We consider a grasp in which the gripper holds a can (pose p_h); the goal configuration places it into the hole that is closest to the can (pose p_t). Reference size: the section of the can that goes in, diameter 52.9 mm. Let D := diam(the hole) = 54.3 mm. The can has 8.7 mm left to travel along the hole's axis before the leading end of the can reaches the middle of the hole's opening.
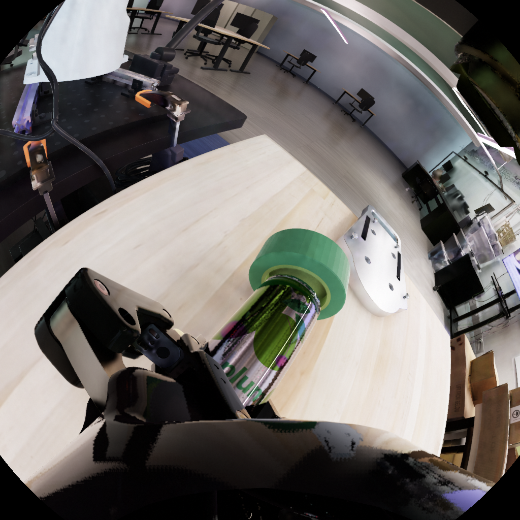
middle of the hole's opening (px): (294, 291)
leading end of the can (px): (291, 299)
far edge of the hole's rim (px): (288, 308)
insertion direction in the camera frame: [0.38, -0.66, 0.65]
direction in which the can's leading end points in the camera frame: [0.54, -0.52, 0.67]
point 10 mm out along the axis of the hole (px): (291, 300)
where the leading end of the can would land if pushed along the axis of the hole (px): (294, 291)

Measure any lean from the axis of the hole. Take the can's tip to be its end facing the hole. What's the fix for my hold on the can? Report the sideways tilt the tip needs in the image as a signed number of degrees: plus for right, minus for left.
-11°

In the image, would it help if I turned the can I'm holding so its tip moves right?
No

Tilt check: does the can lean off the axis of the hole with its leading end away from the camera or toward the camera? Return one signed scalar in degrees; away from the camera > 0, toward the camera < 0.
5

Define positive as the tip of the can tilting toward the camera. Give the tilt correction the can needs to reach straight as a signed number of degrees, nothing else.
5
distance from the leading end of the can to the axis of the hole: 0.4 mm
